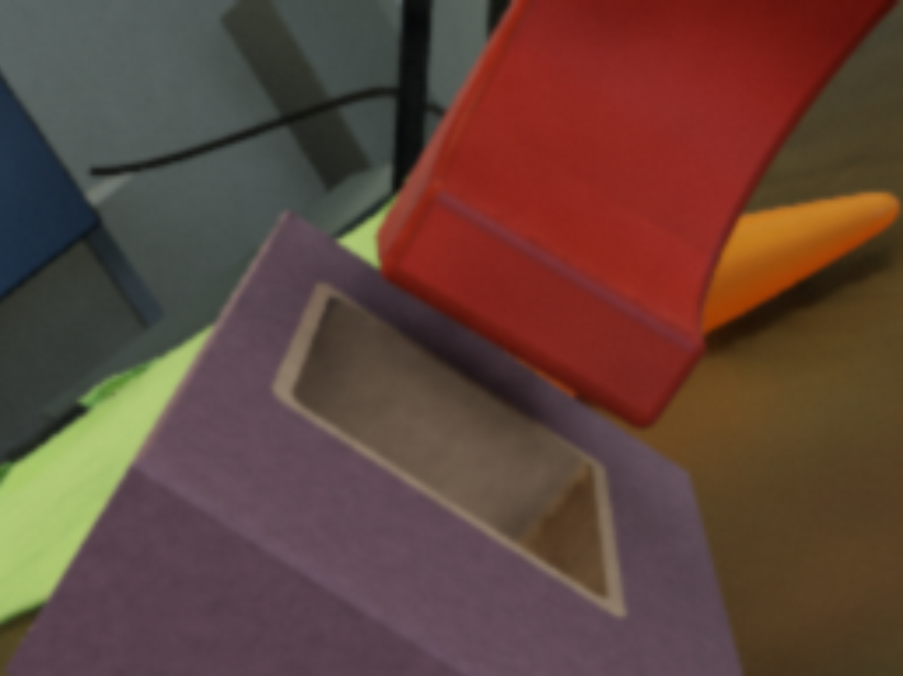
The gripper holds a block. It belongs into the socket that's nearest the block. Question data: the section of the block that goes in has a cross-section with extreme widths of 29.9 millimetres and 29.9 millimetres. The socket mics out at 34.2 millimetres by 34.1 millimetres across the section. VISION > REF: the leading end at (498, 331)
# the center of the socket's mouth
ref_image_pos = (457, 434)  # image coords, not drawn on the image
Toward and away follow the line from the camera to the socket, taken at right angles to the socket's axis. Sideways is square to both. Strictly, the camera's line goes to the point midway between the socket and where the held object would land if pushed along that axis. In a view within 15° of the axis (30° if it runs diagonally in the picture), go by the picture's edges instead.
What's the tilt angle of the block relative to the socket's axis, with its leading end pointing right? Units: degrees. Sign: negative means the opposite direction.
4.1
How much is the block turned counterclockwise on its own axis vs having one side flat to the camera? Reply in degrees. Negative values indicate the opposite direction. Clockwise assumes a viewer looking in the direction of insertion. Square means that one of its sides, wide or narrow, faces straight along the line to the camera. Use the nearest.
9.6
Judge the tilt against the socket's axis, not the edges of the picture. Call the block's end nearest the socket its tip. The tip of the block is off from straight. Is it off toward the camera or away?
toward
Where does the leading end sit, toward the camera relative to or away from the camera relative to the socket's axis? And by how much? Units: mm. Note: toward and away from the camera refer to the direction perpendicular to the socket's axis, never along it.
Away, 10.2 mm
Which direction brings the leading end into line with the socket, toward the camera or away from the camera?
Toward
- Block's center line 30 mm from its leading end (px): (678, 49)
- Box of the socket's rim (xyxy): [289, 292, 609, 603]
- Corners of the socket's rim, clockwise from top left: (331, 292), (592, 463), (609, 603), (289, 397)
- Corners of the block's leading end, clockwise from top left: (370, 240), (599, 376), (649, 438), (374, 276)
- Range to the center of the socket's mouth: 14.9 cm
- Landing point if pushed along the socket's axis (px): (452, 393)
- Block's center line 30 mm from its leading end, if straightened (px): (698, 60)
